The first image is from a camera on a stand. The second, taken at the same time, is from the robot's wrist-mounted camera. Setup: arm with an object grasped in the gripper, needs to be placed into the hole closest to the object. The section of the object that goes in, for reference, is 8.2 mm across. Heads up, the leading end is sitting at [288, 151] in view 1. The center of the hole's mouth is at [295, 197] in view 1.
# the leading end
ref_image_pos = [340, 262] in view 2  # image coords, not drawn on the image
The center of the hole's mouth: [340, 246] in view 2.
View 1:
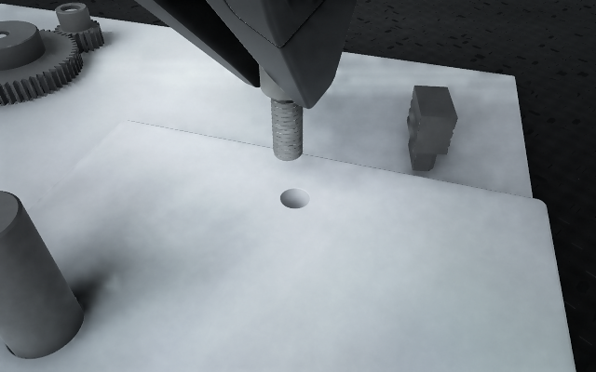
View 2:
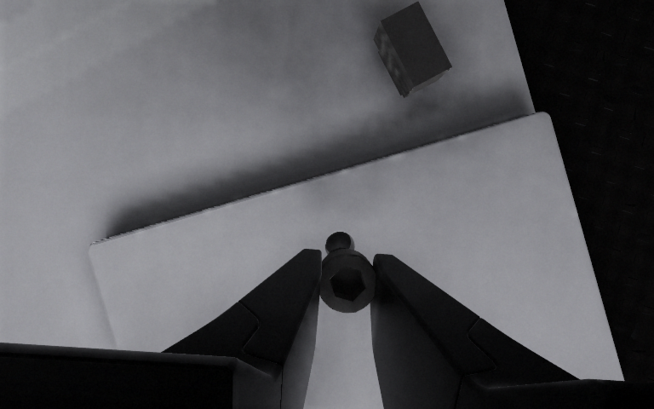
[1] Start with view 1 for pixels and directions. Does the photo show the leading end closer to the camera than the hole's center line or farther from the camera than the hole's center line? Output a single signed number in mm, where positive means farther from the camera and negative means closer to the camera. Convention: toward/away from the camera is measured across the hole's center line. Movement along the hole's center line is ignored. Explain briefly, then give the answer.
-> Leading end at [288, 151], hole at [295, 197]
Gap along the axis ≈ 19.2 mm
Pushed straight in, it lands at [288, 201]
Its miss has a component of 3.3 px closer to the camera
Scale that way ≈ 2.24 px/mm
Offset = 3.3 / 2.24 = 1.5 mm
Final answer: -1.5

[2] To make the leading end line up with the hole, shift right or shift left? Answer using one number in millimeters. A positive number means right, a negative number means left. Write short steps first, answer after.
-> Leading end at [288, 151], hole at [295, 197]
Gap along the axis ≈ 19.2 mm
Pushed straight in, it lands at [288, 201]
Its miss has a component of 7.0 px left
Scale that way ≈ 3.24 px/mm
Offset = 7.0 / 3.24 = 2.2 mm
Final answer: 2.2

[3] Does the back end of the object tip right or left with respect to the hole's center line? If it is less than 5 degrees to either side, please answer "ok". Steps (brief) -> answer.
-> Leading end at [288, 151]
10 mm back along its center line: [287, 121]
If it were straight, that would be at [287, 121]
The difference has a component of 0.6 px left
At about 3.81 px/mm, that's 0.6 / 3.81 = 0.2 mm
Its back end leans asin(0.2 / 10) = 1° that way, so its leading end points right
Final answer: ok

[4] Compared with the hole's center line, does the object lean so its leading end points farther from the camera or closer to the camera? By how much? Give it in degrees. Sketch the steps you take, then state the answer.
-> If it were straight, the object would be seen about 52° from end-on
It's seen about 51° from end-on
Its back end leans 52 - 51 = 1° closer to the camera, so its leading end points farther from the camera
Final answer: farther, 1 degree

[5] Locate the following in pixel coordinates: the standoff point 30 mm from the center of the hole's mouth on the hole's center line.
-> [296, 115]

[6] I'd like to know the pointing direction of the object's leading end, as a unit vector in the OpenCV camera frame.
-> [0.00, 0.73, 0.68]

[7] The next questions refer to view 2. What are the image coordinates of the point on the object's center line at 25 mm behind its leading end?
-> [346, 280]

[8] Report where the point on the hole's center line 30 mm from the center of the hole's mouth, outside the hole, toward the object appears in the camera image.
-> [346, 258]

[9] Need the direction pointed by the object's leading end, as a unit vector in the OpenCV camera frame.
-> [-0.03, -0.04, 1.00]

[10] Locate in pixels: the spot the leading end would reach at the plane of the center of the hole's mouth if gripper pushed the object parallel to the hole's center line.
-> [336, 253]

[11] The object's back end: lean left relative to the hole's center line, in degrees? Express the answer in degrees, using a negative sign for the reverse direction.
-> 0
